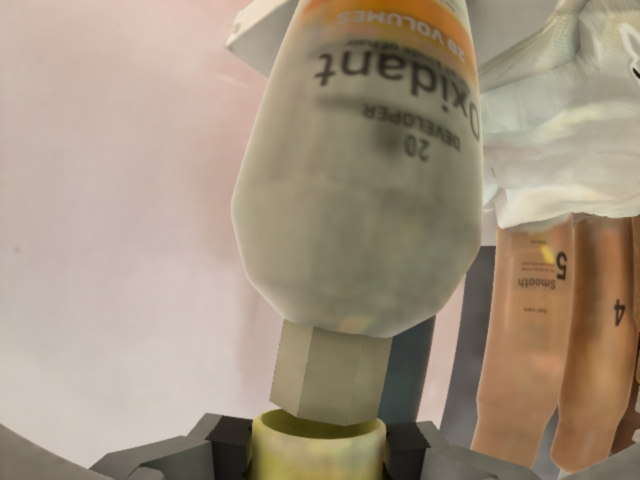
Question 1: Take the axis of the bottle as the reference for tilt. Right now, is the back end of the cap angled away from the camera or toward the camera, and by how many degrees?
Toward the camera, 3.5 degrees
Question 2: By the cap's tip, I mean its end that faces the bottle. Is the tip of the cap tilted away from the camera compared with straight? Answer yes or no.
yes
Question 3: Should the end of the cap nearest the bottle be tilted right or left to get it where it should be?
right
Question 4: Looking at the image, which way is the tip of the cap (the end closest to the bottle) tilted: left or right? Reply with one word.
left
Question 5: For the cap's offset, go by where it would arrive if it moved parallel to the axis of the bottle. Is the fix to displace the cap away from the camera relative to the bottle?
Yes
